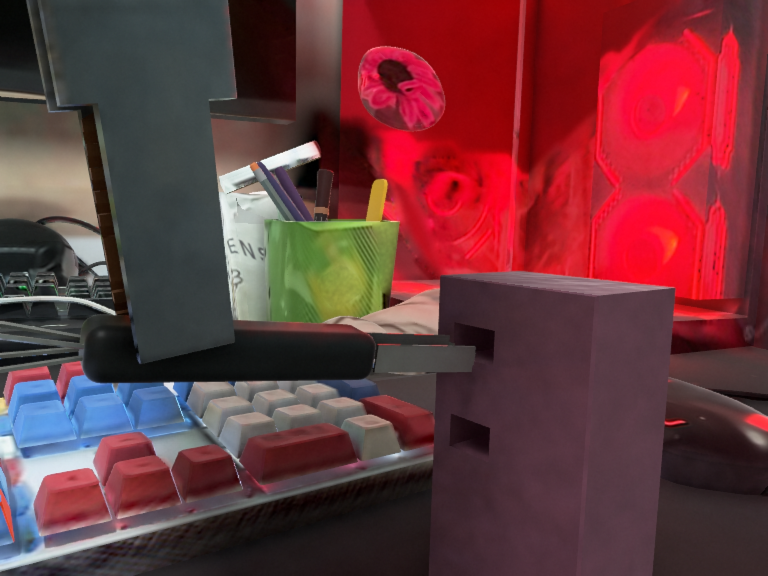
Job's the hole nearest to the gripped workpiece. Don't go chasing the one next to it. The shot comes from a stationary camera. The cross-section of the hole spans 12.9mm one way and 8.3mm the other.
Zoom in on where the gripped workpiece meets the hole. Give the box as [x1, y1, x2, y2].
[320, 220, 550, 450]
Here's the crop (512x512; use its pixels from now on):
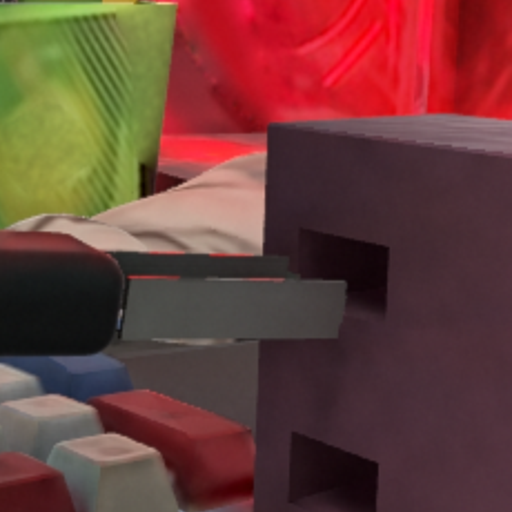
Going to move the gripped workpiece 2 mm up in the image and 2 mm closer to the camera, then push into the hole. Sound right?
Not yet. Tilt the gripped workpiece's rear end 8° down in the image and 6° closer to the camera, pivoting on its leading end. Roll it 5° counterclockwise, as seen from its rear end. Then make that move, and guide it straight in.
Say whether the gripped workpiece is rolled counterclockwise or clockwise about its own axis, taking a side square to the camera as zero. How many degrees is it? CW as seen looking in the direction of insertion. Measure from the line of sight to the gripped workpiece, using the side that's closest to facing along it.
16° clockwise
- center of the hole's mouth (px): (341, 275)
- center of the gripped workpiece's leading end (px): (314, 296)
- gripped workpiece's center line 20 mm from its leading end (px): (155, 293)
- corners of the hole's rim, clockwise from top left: (299, 227), (389, 246), (385, 325), (296, 302)
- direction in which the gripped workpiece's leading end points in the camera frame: [0.85, 0.07, 0.52]
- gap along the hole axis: 2 mm
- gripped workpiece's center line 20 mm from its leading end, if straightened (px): (170, 319)
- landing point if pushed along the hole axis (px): (329, 293)
